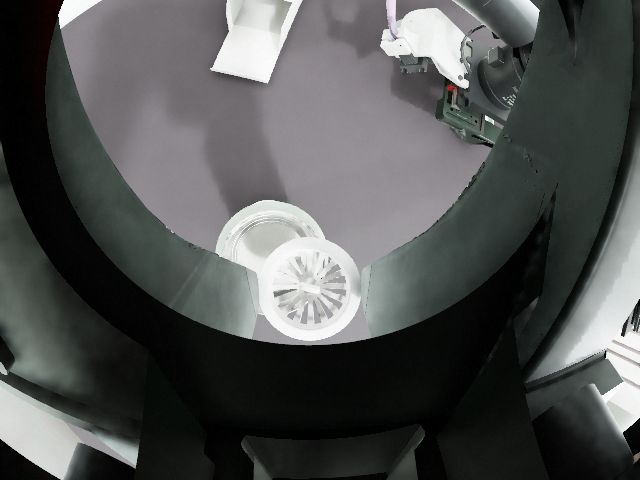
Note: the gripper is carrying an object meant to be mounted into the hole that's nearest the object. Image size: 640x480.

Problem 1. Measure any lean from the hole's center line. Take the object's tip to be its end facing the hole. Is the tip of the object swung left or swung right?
It's swung right.

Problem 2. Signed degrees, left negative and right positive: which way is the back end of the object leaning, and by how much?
-6°

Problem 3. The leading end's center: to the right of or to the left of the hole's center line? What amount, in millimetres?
Right, 13.2 mm

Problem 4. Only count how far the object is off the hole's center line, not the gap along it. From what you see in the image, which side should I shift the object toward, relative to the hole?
The left

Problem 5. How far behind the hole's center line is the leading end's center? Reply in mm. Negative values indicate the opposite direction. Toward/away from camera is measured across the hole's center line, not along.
12.9

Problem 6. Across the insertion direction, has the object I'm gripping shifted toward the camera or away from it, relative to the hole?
It has shifted away from the camera.

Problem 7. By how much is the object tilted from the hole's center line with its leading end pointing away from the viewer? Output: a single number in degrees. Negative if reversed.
15

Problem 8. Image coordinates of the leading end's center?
(310, 286)

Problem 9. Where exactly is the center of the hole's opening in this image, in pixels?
(273, 266)

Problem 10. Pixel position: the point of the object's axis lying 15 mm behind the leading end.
(309, 289)

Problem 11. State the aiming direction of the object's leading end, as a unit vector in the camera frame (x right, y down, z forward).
[-0.01, 0.07, 1.00]

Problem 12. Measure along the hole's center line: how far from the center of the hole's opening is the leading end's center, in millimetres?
Unclear from nearly end-on: about 3 to 17 mm. A side view would help.

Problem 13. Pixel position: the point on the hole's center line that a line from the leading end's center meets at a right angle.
(273, 270)

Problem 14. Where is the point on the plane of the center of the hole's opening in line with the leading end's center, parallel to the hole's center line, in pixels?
(307, 282)
